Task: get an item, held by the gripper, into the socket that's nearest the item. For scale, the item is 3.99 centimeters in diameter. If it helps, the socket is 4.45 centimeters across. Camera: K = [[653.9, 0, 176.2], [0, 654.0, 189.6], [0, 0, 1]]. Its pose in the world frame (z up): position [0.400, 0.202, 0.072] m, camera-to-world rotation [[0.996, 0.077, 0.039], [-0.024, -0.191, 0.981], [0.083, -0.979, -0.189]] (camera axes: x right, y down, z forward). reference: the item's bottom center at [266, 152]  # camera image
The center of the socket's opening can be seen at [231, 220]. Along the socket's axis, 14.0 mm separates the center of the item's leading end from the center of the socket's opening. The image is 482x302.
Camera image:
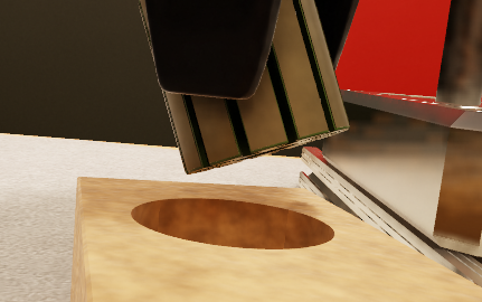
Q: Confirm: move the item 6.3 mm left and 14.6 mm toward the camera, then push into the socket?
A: Not yet. Tilt the item's tail end 21.5° right and 9.3° toward the camera, pivoting on its bottom. Then make that move, and slide it straight in.
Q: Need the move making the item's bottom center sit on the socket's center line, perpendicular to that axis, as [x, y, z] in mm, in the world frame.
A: [-8.4, -13.4, 0.0]
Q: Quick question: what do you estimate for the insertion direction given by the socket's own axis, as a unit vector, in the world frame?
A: [0.00, 0.00, -1.00]
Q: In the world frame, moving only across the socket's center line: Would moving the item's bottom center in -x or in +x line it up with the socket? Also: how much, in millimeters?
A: -x, 8.4 mm
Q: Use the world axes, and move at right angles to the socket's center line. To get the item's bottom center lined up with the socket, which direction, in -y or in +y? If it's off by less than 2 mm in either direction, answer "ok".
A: -y
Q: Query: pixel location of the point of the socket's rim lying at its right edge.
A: [334, 231]
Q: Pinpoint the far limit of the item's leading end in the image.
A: [269, 154]
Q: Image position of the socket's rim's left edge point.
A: [132, 209]
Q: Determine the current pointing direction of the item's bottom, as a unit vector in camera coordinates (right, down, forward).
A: [0.27, 0.96, -0.01]
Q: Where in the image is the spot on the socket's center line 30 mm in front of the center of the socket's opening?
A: [245, 83]
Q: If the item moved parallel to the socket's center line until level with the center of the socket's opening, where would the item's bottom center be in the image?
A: [260, 209]
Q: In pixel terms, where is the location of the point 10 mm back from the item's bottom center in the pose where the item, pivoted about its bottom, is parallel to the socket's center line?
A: [271, 110]
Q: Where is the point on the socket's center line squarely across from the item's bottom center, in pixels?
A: [238, 157]
